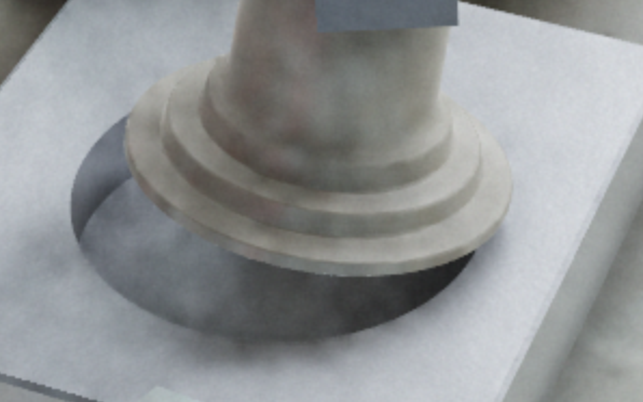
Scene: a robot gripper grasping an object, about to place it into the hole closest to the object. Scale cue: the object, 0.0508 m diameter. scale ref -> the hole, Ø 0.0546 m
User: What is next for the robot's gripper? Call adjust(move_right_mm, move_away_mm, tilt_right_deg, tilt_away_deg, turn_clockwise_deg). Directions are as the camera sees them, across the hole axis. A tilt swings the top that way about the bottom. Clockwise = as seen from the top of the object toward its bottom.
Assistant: adjust(-5.1, 0.3, -8, -7, 0)

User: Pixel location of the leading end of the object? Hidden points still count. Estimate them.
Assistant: (318, 164)

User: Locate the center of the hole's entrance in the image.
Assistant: (278, 199)

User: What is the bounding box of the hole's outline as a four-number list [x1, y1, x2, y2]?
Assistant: [71, 72, 487, 341]

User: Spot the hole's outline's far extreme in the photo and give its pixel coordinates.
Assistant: (280, 72)

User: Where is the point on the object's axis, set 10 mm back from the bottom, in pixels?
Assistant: (329, 99)

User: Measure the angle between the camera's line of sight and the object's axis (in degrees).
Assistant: 58.3

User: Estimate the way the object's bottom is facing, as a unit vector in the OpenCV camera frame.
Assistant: [-0.15, 0.85, 0.51]

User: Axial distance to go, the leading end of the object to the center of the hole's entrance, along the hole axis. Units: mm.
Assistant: 6.2 mm

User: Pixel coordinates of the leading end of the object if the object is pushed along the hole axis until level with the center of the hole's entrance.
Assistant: (317, 201)

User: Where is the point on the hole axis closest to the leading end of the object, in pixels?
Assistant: (278, 163)

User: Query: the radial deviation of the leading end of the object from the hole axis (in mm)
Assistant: 5.1
